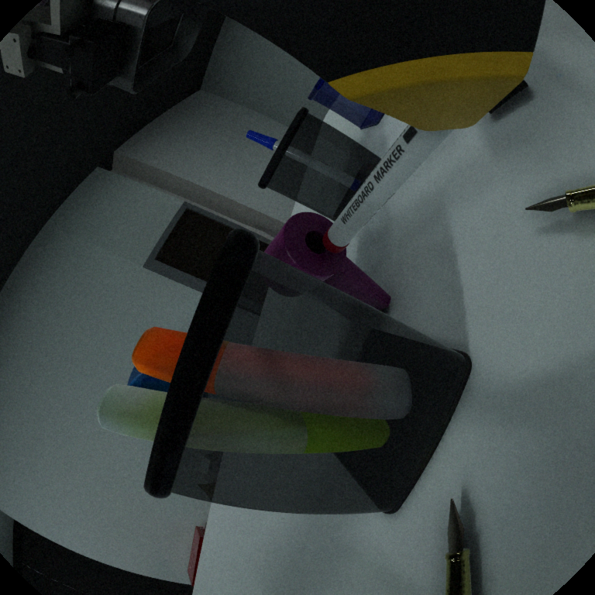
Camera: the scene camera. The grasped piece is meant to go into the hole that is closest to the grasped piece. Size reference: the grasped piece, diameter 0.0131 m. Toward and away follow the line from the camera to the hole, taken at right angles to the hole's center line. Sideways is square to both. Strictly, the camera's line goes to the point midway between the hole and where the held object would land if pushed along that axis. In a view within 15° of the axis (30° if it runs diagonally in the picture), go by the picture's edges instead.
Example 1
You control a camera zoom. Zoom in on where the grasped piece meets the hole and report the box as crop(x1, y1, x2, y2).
crop(290, 190, 420, 320)
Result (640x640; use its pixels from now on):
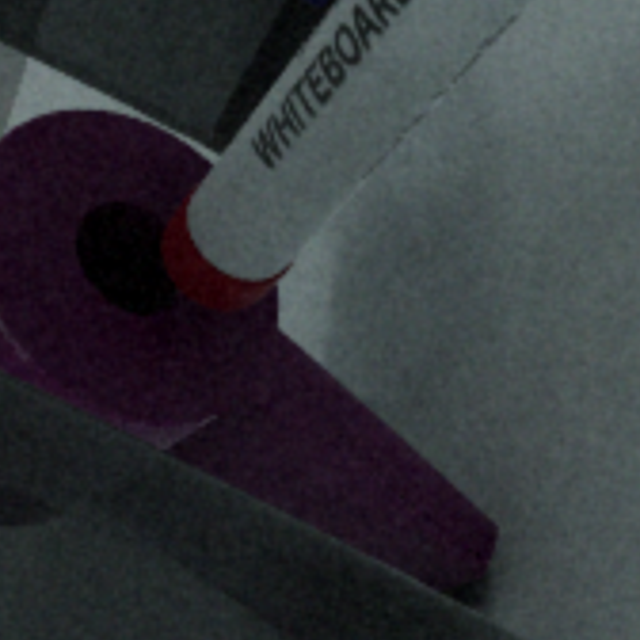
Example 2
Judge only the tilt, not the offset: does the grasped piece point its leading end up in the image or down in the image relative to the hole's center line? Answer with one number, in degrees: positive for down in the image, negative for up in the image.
+6
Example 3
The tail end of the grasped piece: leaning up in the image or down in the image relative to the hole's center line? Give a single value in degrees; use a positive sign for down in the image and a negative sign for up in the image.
-6
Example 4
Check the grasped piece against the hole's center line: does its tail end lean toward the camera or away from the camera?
Toward
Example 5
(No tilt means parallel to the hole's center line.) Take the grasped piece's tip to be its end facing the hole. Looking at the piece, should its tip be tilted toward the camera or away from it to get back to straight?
toward
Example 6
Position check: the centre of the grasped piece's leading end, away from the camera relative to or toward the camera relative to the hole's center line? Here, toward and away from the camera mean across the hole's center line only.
Away
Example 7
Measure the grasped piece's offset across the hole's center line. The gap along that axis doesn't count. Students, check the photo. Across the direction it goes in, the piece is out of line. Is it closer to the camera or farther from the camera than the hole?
Farther
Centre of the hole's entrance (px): [133, 257]
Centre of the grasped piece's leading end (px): [216, 258]
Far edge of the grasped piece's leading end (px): [251, 226]
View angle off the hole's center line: 41 degrees
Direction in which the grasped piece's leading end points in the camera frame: [-0.25, 0.26, 0.93]
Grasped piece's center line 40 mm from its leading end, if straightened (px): [453, 63]
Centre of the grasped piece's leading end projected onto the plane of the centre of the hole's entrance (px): [188, 281]
